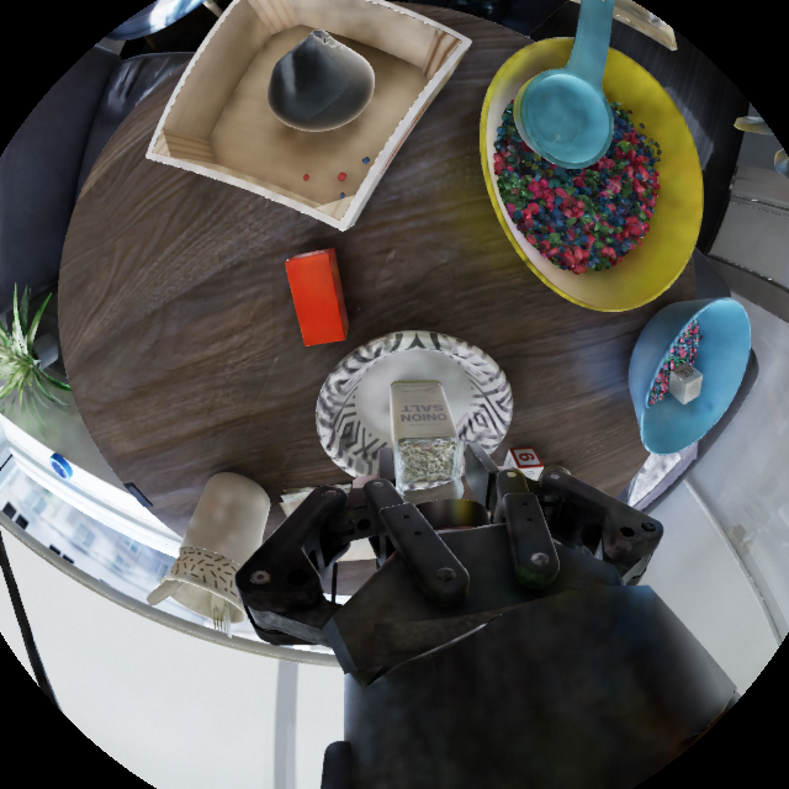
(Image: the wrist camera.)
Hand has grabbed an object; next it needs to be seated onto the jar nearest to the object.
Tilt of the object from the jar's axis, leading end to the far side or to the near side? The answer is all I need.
near side
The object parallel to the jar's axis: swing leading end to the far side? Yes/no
yes
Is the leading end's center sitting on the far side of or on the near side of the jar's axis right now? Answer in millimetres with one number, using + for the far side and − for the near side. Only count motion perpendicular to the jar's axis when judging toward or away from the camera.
-25.9
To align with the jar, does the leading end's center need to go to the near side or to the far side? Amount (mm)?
25.9 mm to the far side
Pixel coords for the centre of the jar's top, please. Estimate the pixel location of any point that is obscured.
(431, 495)
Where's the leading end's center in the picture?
(439, 521)
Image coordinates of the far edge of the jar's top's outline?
(435, 513)
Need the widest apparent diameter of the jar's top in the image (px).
65
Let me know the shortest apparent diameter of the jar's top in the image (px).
40
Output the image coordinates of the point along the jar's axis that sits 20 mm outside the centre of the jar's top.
(436, 522)
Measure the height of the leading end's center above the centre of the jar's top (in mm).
36.8
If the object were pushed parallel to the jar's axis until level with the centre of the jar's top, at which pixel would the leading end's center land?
(429, 465)
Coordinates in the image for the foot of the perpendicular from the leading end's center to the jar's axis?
(440, 548)
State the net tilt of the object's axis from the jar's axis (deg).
10
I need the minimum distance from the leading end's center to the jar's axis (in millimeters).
26.0
